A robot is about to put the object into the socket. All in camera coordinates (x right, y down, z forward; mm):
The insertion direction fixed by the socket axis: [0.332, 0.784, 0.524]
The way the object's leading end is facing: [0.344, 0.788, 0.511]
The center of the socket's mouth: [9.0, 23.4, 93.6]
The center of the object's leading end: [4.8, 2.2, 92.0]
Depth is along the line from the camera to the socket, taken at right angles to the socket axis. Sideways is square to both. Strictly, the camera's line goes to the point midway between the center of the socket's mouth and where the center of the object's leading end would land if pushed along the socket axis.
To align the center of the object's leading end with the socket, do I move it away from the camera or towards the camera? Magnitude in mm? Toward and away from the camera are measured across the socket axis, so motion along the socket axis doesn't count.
9.8 mm towards
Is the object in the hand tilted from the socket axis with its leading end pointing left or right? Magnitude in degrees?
0.6° right
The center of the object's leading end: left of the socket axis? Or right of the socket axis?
Right
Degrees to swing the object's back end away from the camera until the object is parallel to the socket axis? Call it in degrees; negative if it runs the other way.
-0.9
